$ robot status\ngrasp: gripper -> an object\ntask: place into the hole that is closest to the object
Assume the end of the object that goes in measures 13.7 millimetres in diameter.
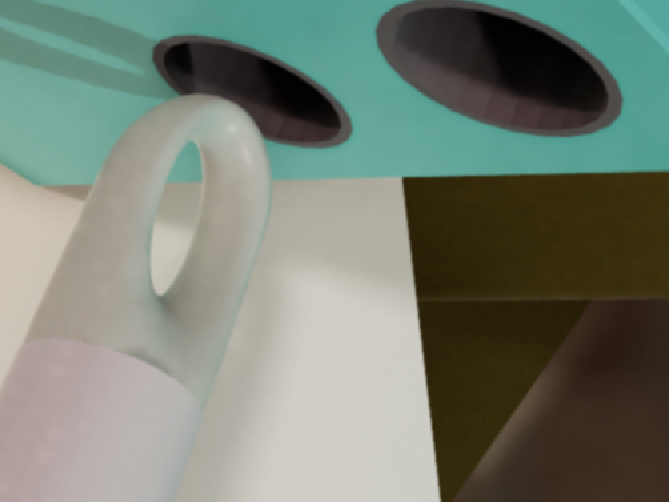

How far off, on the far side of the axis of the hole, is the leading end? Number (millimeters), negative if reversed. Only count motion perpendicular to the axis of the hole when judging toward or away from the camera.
0.5
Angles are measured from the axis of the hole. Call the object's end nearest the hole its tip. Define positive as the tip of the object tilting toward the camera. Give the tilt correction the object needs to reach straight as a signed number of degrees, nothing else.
12
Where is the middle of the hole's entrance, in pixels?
(251, 94)
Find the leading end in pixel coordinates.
(221, 108)
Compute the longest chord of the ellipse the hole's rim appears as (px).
192 px
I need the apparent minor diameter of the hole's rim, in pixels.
71 px
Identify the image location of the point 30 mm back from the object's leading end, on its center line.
(80, 461)
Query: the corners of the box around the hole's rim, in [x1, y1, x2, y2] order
[163, 41, 341, 142]
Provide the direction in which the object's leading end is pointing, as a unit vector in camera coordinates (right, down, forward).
[0.23, -0.74, 0.63]
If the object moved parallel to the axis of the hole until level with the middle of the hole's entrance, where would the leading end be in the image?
(230, 87)
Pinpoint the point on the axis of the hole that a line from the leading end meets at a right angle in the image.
(242, 115)
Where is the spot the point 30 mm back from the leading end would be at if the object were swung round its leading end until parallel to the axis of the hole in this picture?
(54, 473)
